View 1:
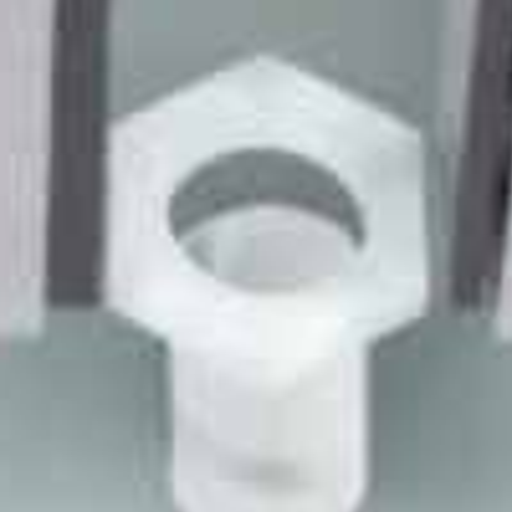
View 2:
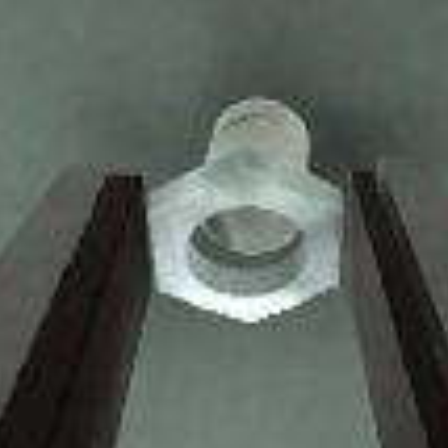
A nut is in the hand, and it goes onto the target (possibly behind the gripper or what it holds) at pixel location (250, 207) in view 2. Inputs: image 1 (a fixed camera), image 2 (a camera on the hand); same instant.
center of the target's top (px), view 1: (266, 267)
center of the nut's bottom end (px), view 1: (264, 236)
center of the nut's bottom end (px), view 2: (247, 227)
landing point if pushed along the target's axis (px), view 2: (249, 213)
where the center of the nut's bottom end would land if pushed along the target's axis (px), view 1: (264, 276)
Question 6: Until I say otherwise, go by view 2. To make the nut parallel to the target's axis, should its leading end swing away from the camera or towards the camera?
away
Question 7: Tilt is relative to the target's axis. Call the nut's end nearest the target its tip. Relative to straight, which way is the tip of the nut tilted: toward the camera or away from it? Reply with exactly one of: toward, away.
toward
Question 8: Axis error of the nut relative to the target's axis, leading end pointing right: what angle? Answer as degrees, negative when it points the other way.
-6
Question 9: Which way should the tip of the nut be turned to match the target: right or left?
Right
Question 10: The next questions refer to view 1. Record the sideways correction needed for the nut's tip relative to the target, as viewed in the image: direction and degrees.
Right, 5°
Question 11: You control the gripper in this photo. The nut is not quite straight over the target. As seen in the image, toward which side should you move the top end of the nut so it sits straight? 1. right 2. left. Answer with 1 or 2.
2
